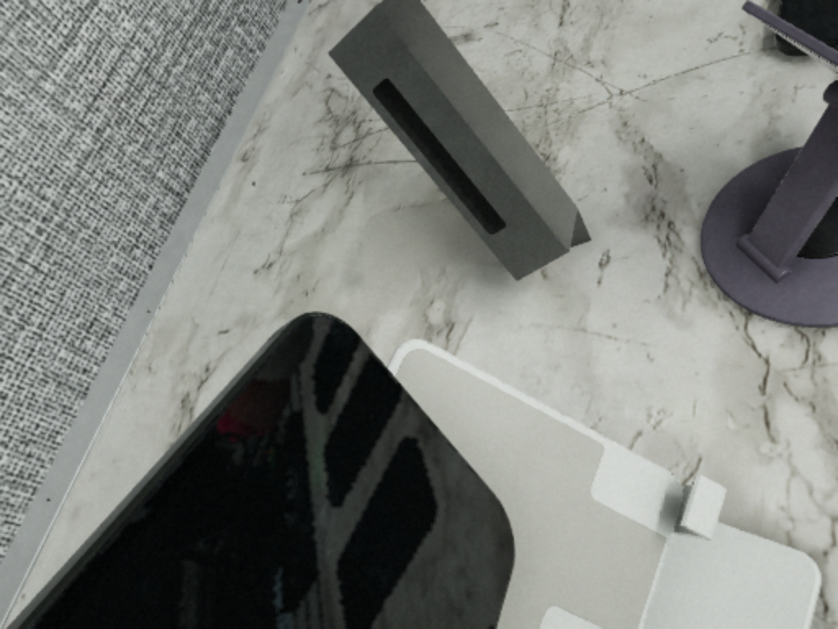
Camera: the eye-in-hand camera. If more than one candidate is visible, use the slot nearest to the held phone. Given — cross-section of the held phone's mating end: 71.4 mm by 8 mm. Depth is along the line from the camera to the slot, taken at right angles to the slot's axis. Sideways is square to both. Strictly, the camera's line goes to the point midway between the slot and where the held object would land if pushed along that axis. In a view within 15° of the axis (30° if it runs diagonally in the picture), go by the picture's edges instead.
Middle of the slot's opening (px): (441, 160)
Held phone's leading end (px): (418, 420)
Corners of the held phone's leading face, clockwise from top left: (318, 326), (343, 311), (511, 508), (484, 515)
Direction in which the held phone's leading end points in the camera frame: [0.34, -0.53, 0.77]
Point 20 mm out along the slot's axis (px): (427, 182)
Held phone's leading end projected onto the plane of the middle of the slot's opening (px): (515, 169)
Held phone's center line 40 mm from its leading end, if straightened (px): (355, 581)
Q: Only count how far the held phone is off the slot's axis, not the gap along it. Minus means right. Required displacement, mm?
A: 26.4 mm
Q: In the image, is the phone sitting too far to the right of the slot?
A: Yes
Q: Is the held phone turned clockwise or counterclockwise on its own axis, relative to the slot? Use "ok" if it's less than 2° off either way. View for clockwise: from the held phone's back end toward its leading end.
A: ok
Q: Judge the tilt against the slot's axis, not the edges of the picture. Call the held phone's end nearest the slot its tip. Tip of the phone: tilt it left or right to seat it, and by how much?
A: Left by 5°
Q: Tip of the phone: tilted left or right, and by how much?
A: Right by 5°
